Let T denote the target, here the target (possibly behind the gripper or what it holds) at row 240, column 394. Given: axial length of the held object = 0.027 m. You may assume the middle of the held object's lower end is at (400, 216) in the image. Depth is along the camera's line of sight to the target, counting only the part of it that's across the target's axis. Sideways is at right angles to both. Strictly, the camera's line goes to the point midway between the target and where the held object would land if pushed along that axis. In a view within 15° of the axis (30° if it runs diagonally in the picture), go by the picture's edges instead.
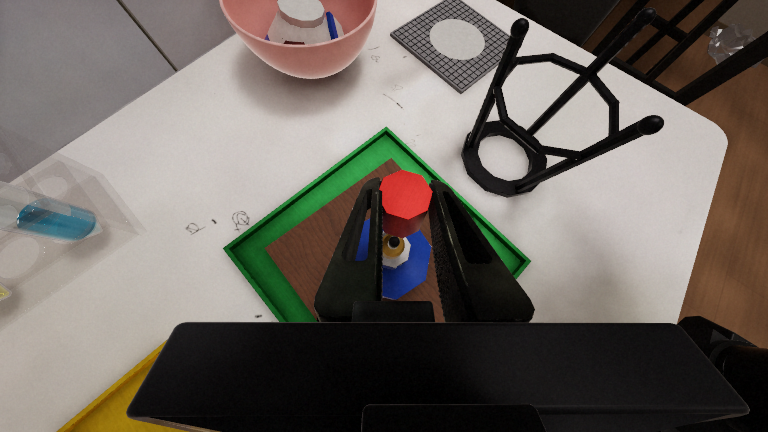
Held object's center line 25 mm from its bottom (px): (404, 195)
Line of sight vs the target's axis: 14°
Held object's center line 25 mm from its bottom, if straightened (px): (407, 199)
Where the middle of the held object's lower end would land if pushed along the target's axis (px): (396, 226)
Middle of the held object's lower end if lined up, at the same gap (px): (398, 233)
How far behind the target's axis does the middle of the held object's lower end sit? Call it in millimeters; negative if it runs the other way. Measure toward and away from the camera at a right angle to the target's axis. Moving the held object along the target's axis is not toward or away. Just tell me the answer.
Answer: +9.2
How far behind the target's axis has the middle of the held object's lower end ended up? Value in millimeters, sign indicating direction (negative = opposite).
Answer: +9.2
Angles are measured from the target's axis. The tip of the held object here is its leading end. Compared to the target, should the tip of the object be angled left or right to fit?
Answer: Left.
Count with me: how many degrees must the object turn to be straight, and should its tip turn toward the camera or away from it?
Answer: 3 degrees, away from the camera.
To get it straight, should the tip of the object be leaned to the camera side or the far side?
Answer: Lean it 3° to the far side.
